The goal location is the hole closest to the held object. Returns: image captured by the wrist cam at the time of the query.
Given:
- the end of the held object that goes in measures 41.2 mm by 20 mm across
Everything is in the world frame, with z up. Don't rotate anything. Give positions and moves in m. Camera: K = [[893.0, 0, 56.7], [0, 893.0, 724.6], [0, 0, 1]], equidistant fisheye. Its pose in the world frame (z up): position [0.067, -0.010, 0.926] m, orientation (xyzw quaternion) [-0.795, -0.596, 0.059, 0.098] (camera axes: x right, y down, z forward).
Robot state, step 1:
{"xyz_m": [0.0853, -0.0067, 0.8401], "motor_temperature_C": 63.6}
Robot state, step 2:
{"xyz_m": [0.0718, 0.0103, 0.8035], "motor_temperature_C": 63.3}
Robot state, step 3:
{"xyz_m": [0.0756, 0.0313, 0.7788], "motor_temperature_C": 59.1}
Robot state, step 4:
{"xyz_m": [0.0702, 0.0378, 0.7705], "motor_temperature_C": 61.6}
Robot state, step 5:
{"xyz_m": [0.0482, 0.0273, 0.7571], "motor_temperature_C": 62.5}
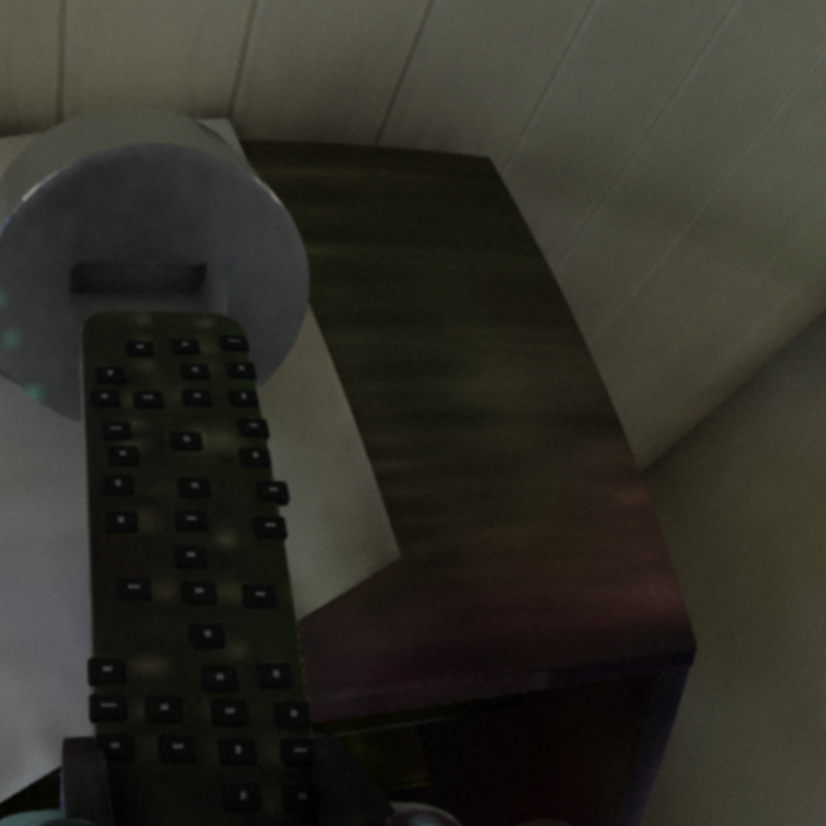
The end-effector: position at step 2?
[0.0718, 0.0103, 0.8035]
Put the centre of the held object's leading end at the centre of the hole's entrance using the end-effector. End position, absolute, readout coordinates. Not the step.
[0.0292, 0.0323, 0.7482]
